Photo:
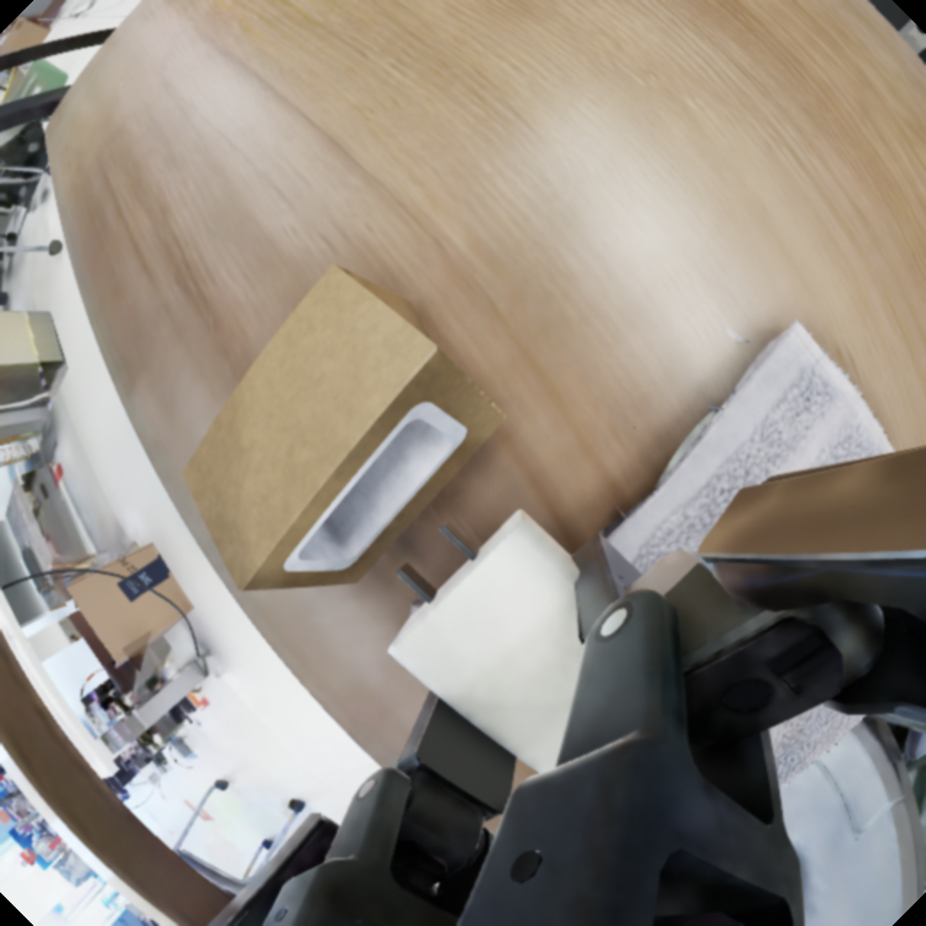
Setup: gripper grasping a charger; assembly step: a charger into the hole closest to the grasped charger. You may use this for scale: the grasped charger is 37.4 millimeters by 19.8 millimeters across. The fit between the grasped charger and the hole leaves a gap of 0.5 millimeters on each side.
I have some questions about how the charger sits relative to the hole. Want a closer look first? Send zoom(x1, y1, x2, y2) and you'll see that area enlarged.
zoom(160, 350, 610, 800)
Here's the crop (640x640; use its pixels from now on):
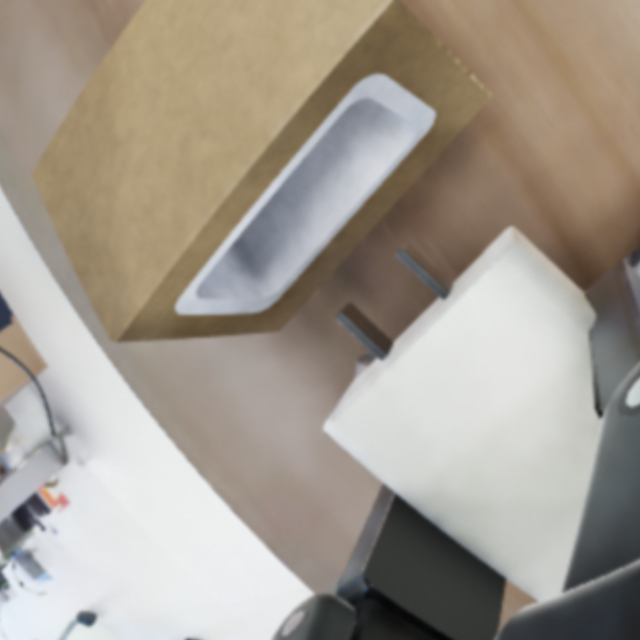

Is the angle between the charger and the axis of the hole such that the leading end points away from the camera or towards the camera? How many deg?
18° towards

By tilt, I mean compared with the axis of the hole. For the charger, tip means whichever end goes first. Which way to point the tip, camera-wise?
Away from the camera.

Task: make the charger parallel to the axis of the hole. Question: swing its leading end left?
no

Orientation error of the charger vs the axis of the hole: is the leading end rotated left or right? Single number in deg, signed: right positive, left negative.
-6

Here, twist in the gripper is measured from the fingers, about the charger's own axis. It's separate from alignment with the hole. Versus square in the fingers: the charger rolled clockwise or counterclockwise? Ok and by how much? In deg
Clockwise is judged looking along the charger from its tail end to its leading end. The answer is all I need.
9° clockwise

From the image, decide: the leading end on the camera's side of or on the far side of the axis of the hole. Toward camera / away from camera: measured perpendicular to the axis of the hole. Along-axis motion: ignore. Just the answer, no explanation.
far side

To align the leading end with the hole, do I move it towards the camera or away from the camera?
towards

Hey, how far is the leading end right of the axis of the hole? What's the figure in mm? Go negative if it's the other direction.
0.7

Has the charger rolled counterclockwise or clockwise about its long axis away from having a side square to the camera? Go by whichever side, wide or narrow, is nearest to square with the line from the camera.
counterclockwise

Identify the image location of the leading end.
(371, 279)

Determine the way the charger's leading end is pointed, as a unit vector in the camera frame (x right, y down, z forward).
[-0.72, -0.69, 0.07]

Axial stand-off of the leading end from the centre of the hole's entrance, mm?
13.7 mm

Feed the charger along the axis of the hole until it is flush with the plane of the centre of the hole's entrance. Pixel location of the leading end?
(315, 212)
